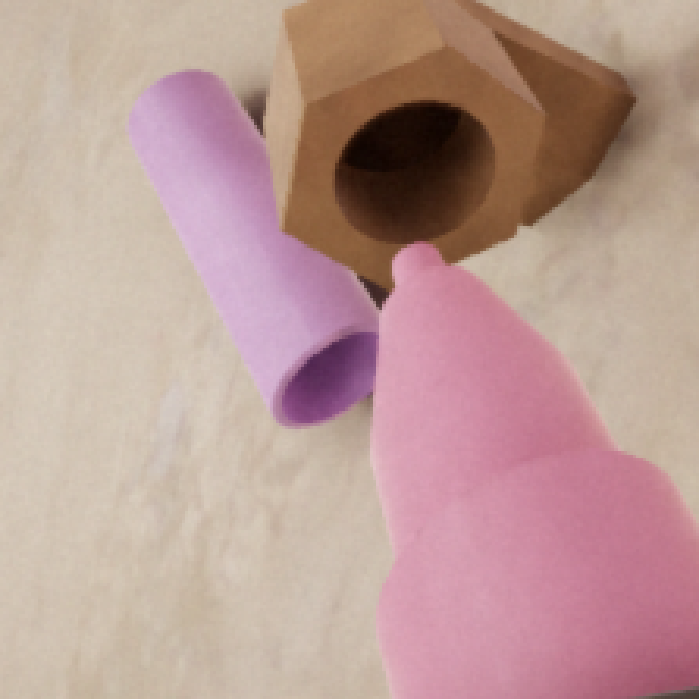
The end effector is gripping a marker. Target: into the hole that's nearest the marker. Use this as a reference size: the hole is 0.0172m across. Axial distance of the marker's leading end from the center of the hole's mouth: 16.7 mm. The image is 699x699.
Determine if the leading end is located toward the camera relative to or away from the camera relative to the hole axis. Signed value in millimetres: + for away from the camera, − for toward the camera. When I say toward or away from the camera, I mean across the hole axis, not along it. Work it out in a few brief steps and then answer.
Leading end at (413, 256), hole at (416, 174)
Gap along the axis ≈ 16.7 mm
Pushed straight in, it lands at (379, 155)
Its miss has a component of 31.7 px toward the camera
Scale that way ≈ 8.14 px/mm
Offset = 31.7 / 8.14 = 3.9 mm
So: -3.9

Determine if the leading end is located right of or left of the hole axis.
left

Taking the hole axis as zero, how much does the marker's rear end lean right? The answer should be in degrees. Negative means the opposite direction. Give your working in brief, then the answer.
Leading end at (413, 256)
30 mm back along its center line: (533, 564)
If it were straight, that would be at (516, 562)
The difference has a component of 15.3 px right
At about 16.57 px/mm, that's 15.3 / 16.57 = 0.9 mm
Its rear end leans asin(0.9 / 30) = 2° that way, so its leading end points left
So: +2

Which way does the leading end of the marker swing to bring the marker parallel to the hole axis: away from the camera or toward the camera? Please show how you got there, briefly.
If it were straight, the marker would be seen about 39° from end-on
It's seen about 41° from end-on
Its rear end leans 41 - 39 = 2° away from the camera, so its leading end points toward the camera
So: away
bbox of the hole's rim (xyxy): [334, 101, 495, 244]
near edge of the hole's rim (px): (392, 107)
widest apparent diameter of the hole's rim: 167 px
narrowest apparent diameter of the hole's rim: 137 px
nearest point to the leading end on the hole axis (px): (456, 277)
